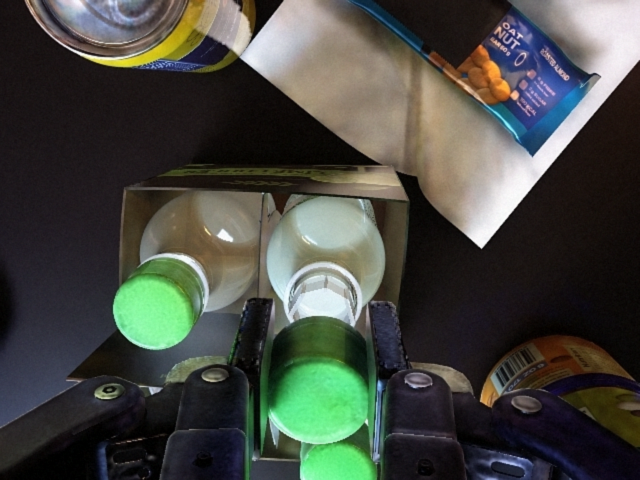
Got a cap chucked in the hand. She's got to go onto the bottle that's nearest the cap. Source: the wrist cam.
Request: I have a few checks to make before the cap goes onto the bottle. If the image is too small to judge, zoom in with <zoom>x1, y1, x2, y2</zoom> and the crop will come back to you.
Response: <zoom>220, 250, 430, 460</zoom>
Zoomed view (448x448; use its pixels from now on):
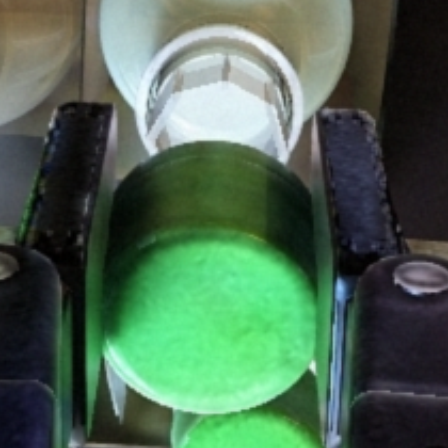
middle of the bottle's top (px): [216, 148]
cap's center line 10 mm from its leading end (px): [210, 284]
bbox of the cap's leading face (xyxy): [103, 139, 321, 326]
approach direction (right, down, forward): [0.03, -0.23, 0.97]
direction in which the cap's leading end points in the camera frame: [0.02, -0.37, 0.93]
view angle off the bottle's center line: 20.2 degrees
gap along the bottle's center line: 36.8 mm
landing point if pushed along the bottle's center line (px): [219, 131]
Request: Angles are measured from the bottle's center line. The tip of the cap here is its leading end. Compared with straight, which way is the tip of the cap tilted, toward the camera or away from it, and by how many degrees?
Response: Toward the camera, 8.6°
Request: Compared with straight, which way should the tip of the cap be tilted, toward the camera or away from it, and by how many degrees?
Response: Away from the camera, 8.6°
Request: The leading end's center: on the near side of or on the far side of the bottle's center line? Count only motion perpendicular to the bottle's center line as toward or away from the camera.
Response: near side
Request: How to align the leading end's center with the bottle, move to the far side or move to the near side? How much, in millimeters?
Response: 2.6 mm to the far side
